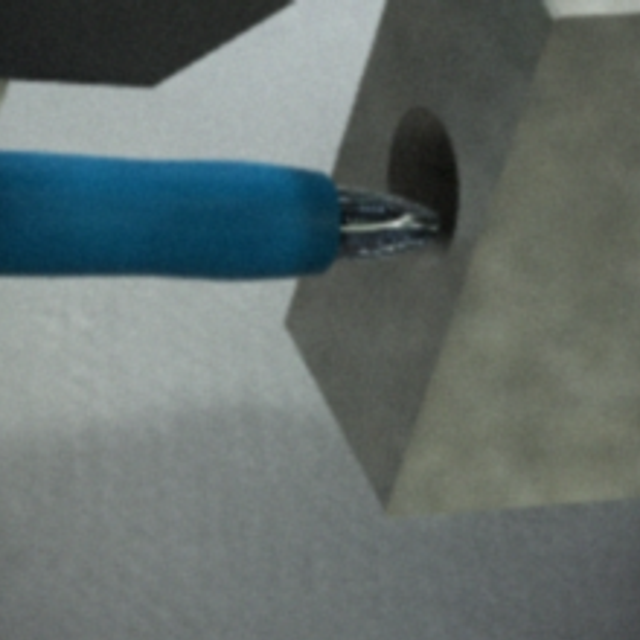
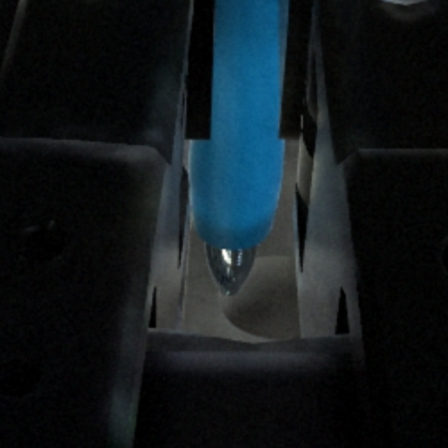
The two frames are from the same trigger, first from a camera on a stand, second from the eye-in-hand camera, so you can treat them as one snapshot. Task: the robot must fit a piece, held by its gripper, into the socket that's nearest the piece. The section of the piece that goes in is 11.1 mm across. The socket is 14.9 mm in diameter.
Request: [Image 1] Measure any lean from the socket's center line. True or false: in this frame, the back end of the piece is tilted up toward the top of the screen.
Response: True

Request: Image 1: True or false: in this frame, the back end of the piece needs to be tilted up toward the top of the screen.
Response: False

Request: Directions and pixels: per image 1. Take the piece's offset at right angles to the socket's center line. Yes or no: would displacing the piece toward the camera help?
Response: No

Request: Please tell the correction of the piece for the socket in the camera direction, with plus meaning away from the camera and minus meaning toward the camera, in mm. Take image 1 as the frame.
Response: +4.7 mm

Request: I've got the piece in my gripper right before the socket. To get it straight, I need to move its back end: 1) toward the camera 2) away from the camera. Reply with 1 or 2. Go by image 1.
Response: 2

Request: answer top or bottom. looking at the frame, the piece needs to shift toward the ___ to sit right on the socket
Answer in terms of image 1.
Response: top

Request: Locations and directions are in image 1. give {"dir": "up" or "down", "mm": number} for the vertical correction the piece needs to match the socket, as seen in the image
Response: {"dir": "up", "mm": 3.9}
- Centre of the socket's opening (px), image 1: [423, 186]
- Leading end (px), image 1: [433, 227]
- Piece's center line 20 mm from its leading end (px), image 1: [243, 221]
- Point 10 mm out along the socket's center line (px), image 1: [327, 192]
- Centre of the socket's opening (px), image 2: [276, 296]
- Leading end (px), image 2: [229, 287]
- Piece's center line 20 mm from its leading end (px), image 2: [234, 175]
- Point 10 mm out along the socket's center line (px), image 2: [279, 237]
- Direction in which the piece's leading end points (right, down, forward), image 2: [-0.08, 0.76, 0.64]
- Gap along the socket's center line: 1.5 mm
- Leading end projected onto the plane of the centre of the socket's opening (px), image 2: [229, 296]
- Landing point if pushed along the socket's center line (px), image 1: [447, 226]
